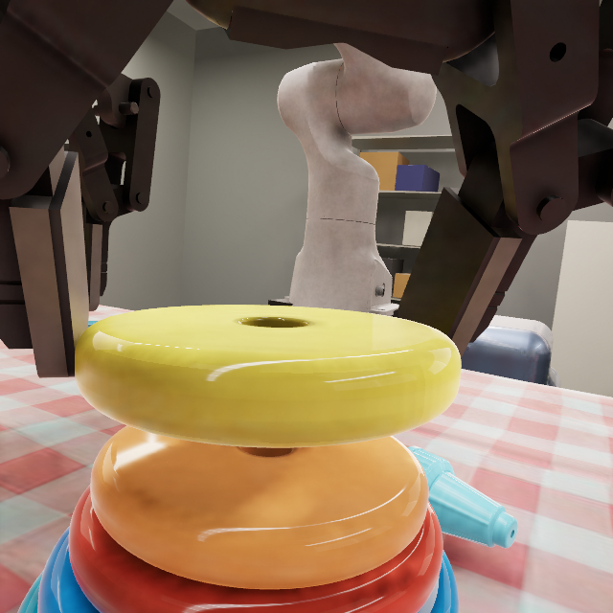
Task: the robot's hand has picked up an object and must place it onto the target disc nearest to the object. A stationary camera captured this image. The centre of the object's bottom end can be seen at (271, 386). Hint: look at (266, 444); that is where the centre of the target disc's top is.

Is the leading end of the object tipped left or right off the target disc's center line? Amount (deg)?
Right, 3°
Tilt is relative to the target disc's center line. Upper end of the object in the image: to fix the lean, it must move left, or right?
right
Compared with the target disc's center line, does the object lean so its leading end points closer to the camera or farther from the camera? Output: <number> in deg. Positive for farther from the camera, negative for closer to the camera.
-1
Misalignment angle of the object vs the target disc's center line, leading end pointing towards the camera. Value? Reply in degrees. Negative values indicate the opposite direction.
1
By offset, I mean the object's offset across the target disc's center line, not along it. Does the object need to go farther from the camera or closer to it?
Farther from the camera, by 27.3 mm.
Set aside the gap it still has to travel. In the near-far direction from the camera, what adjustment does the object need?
Move it farther from the camera.
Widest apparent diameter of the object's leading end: 363 px
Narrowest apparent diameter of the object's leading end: 102 px
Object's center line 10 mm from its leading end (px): (273, 340)
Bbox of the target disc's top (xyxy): [103, 397, 423, 530]
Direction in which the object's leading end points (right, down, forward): [-0.04, 0.99, 0.10]
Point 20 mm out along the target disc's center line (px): (272, 373)
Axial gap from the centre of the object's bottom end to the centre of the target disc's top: 2.43 cm
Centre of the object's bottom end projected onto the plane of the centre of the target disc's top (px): (263, 493)
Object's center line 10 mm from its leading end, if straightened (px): (275, 340)
